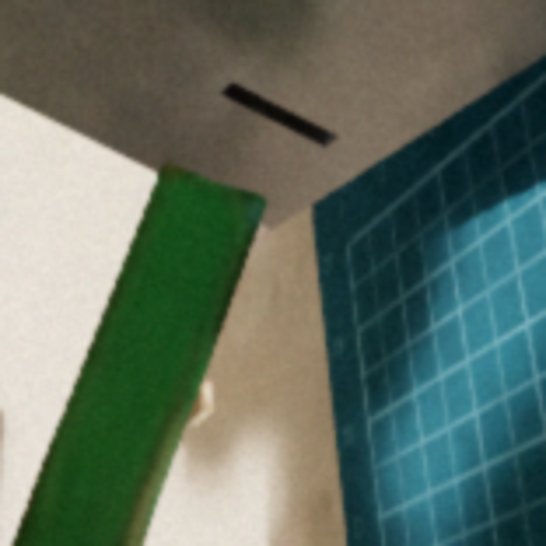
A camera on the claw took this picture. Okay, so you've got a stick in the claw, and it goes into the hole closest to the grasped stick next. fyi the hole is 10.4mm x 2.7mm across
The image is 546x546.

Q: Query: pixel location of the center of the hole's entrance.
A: (279, 115)
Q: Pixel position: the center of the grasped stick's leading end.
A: (215, 180)
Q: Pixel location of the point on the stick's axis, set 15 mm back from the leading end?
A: (156, 339)
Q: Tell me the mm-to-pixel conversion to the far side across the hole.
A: 5.6
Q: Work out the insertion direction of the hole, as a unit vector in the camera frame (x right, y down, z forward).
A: [0.34, -0.84, 0.41]
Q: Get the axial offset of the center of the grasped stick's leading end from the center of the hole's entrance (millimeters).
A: 6.8
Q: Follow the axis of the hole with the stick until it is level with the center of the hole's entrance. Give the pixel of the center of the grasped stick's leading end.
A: (240, 113)
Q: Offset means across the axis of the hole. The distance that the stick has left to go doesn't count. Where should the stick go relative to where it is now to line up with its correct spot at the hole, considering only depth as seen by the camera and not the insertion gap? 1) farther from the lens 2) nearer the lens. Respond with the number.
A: 2
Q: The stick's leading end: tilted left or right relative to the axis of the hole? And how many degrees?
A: 0°
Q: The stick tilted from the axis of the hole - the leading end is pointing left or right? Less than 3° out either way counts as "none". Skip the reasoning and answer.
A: none
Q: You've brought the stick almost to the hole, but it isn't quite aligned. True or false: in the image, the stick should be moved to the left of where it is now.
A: False
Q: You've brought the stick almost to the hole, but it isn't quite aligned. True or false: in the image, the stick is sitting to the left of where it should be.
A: True
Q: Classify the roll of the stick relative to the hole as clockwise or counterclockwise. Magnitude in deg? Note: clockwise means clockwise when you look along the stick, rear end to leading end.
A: 11° counterclockwise
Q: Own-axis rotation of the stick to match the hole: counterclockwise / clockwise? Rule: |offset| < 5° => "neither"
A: clockwise
